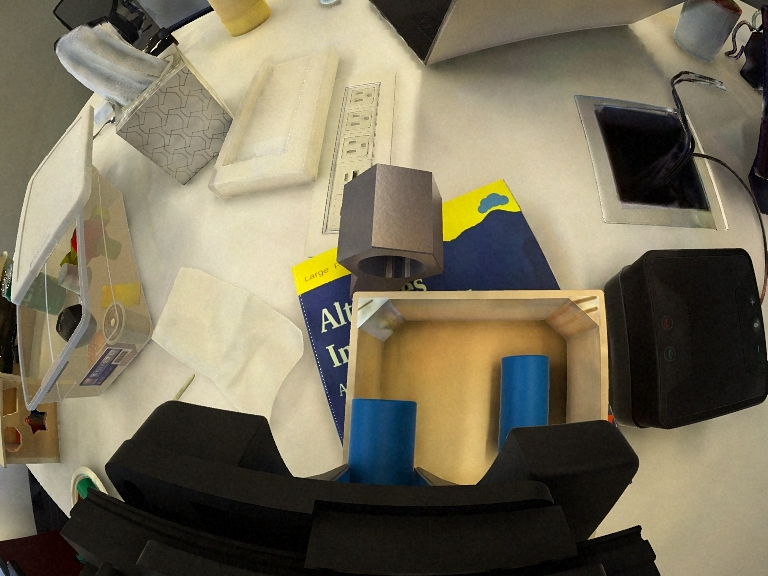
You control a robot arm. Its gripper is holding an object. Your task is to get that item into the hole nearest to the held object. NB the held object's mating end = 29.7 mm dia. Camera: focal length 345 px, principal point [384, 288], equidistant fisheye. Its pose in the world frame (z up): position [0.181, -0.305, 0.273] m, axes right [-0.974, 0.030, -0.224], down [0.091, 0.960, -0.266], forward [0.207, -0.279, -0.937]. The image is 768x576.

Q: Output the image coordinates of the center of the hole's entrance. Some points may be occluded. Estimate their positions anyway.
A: [391, 267]
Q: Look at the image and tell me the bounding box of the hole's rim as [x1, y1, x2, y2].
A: [357, 255, 425, 277]
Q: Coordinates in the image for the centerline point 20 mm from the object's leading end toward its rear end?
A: [382, 443]
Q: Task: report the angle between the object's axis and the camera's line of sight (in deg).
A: 89
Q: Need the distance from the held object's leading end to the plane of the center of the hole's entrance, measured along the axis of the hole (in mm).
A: 63.0
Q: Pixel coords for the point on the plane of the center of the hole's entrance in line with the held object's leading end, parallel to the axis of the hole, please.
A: [390, 266]
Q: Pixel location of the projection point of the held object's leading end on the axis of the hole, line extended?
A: [385, 399]
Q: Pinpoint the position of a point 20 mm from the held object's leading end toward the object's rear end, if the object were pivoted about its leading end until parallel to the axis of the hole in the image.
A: [382, 442]
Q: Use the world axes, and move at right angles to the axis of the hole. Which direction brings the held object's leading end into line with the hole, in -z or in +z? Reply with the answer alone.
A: -z
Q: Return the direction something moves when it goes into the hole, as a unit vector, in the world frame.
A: [-0.08, -1.00, 0.00]
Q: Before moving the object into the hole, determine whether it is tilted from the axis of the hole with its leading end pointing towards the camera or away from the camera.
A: away
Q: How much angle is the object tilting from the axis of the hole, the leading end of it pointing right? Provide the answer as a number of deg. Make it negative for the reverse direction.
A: 0
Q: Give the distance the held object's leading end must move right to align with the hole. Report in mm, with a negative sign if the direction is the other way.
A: 0.5
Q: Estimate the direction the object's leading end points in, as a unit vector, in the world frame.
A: [-0.07, -1.00, -0.07]
